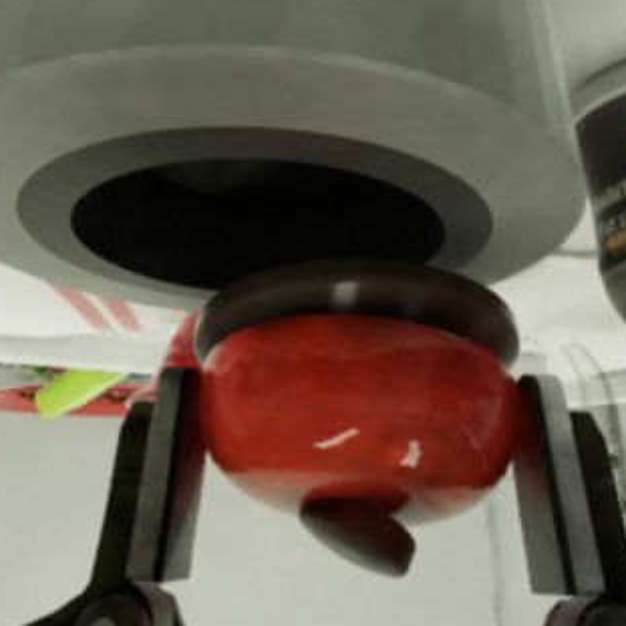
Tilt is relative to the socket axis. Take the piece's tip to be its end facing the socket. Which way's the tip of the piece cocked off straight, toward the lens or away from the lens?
Away

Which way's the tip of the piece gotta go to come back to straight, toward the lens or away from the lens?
Toward

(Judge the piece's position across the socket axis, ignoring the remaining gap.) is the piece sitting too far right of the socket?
yes

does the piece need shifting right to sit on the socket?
no

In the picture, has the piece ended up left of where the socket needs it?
No

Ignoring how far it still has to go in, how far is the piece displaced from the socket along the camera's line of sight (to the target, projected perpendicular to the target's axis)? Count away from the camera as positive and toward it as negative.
+20 mm

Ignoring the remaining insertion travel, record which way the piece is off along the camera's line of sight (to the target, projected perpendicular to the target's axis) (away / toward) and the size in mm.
Away, 20 mm

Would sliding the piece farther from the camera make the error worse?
Yes
